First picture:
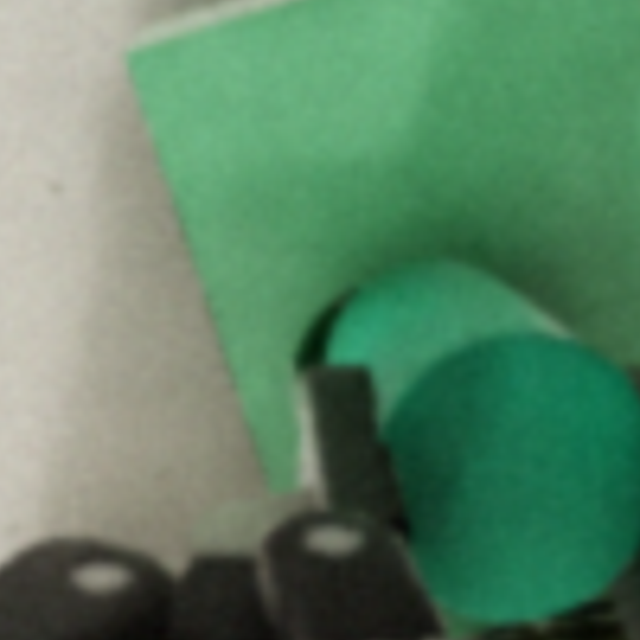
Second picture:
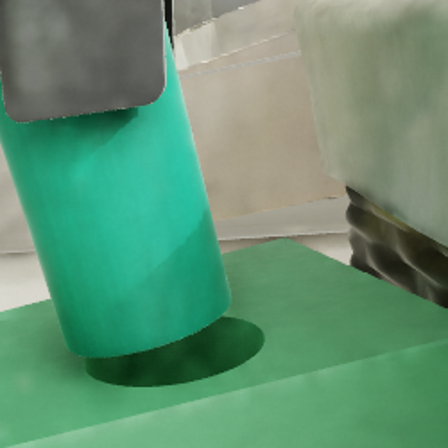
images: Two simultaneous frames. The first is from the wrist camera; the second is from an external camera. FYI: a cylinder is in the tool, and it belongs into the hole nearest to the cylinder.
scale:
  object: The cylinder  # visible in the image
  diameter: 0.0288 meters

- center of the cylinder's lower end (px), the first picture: [432, 367]
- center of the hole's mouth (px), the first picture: [401, 384]
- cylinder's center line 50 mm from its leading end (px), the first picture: [500, 457]
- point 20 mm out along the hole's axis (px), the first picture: [415, 433]
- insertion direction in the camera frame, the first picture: [0.06, -0.24, 0.97]
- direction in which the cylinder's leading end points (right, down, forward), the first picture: [0.03, -0.12, 0.99]
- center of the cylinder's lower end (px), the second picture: [146, 322]
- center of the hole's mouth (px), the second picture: [170, 348]
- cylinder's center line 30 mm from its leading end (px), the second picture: [98, 152]
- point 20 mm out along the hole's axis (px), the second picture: [154, 234]
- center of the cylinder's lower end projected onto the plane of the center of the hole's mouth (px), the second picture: [149, 343]
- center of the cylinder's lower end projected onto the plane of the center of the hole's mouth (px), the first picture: [428, 358]
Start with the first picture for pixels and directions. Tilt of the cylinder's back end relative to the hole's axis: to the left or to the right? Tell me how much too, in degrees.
right, 4°
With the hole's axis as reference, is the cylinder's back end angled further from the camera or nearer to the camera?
nearer
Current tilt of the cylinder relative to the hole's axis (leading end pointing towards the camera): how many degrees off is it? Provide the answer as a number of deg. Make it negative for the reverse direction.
-6
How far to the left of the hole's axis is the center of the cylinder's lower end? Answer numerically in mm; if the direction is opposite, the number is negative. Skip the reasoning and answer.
-4.6
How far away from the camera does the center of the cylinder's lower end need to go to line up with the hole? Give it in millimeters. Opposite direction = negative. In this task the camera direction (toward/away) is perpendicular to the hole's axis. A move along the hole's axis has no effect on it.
2.2
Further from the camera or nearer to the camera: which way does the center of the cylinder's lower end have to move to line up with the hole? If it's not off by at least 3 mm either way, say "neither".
neither
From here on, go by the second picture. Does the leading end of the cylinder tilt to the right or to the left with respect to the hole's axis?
right
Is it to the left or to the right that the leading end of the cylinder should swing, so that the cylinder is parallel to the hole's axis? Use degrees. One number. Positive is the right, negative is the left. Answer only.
-7
